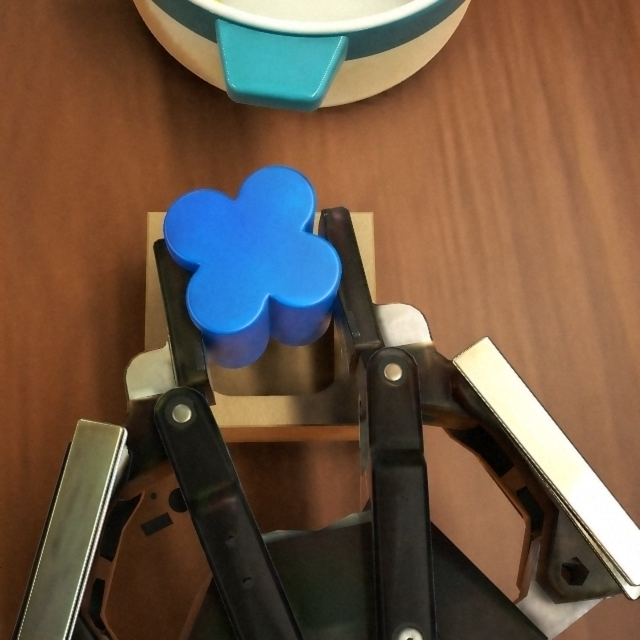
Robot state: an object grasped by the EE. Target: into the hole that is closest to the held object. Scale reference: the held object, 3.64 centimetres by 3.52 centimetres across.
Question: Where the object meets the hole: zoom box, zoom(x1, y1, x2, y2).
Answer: zoom(80, 180, 420, 520)
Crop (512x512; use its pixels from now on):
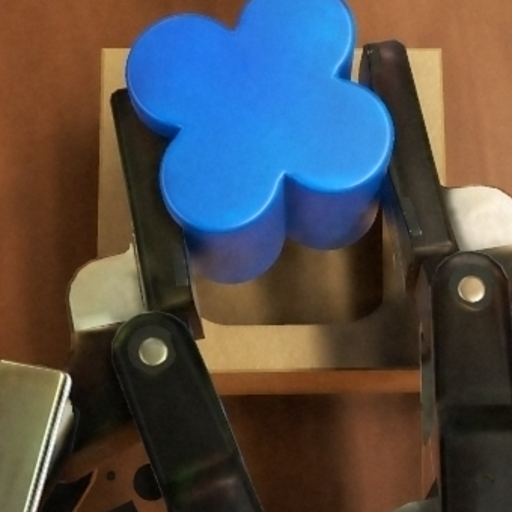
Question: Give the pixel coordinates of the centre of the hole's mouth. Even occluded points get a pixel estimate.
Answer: (285, 221)
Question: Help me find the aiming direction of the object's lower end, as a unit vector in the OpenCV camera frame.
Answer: [-0.05, 0.24, 0.97]
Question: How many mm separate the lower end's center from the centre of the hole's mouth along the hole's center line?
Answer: Can't tell exactly from nearly end-on: probably 0 to 19 mm. A side view would help.
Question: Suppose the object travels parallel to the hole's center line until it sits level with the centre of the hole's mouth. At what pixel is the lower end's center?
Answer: (264, 179)
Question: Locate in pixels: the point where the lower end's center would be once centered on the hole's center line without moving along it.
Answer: (285, 215)
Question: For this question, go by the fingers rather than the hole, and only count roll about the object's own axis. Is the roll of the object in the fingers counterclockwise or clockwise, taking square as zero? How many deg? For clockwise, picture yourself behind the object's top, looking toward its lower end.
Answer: counterclockwise, 8°
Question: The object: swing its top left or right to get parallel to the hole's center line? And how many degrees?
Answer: 0°
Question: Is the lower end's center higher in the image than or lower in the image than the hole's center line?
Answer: higher
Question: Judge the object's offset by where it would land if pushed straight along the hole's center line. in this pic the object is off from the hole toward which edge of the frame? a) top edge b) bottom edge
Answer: a
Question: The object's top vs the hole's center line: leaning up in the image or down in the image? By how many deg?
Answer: up, 1°
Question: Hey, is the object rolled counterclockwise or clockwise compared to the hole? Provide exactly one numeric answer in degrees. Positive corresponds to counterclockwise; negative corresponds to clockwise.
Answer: 19
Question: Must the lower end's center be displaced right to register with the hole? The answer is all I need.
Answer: yes
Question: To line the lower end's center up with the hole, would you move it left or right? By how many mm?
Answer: right, 4 mm
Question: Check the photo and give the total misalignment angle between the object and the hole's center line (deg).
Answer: 1°
